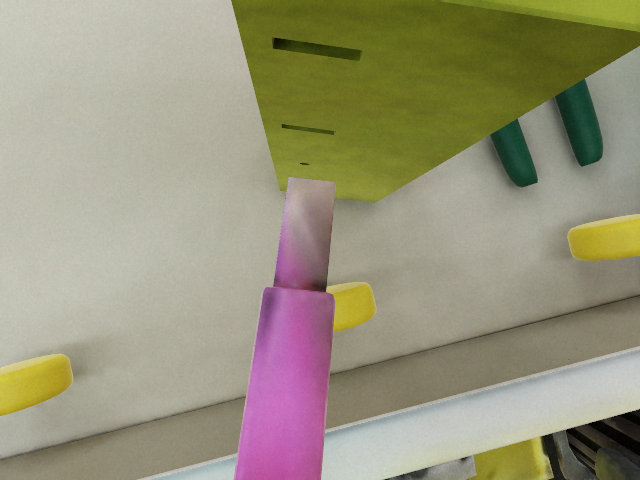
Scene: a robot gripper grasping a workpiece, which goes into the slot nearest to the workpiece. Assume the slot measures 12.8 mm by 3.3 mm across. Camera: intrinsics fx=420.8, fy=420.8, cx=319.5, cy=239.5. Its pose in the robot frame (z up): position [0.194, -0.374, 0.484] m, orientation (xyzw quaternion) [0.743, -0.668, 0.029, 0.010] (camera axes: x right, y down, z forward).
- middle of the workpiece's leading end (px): (312, 180)
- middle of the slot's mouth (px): (308, 129)
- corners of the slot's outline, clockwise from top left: (281, 123), (335, 131), (334, 135), (281, 127)
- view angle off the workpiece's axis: 60°
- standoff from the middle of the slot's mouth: 13 mm
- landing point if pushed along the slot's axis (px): (318, 127)
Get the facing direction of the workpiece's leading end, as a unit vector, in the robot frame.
[0.93, -0.01, -0.35]
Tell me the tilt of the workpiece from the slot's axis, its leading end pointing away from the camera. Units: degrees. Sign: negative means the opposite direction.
21
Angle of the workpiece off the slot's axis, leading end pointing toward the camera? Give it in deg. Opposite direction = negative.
-21
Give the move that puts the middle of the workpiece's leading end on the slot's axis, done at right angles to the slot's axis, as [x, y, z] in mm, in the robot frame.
[0.0, 2.3, -2.9]
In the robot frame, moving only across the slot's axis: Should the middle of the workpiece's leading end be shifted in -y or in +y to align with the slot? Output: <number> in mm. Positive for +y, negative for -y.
2
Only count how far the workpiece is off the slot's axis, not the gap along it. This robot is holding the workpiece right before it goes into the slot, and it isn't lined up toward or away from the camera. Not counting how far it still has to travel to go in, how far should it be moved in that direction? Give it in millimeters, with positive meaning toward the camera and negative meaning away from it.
-3 mm
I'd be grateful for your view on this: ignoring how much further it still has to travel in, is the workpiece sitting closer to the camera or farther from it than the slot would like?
closer
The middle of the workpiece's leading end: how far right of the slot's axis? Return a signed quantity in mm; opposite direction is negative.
2
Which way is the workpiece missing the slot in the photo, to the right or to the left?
It's missing it to the right.
